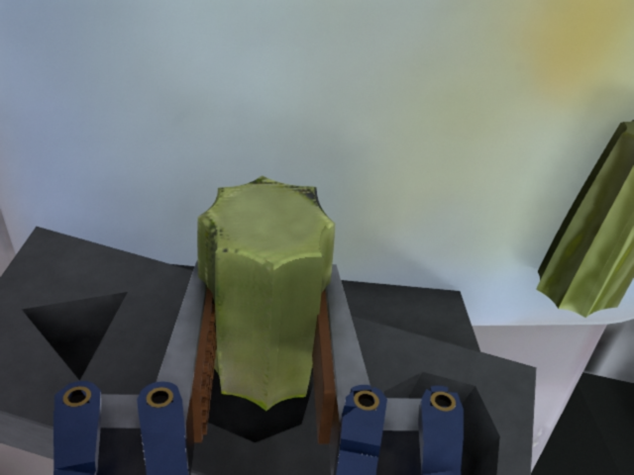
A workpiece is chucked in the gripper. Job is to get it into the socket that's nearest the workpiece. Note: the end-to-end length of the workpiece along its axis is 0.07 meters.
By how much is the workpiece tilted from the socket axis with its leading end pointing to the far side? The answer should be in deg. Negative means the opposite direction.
-9
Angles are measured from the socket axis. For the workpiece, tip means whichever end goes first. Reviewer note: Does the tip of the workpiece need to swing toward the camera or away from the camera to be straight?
The tip needs to swing 9° away from the camera.
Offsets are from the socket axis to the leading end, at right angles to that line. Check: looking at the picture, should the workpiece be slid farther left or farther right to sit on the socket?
Farther left
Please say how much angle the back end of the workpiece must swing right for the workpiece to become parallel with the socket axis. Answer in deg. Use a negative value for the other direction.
+1
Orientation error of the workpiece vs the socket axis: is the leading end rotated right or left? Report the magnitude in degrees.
right, 1°
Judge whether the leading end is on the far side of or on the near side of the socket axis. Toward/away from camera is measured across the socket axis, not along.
far side
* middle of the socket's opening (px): (254, 377)
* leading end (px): (264, 363)
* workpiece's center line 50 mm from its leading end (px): (268, 266)
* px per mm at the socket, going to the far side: 2.6
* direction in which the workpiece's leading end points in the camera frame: [-0.08, 0.72, 0.69]
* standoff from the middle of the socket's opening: 0.33 cm
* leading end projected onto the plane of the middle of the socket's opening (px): (264, 367)
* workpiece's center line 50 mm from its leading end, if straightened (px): (270, 288)
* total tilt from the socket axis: 9°
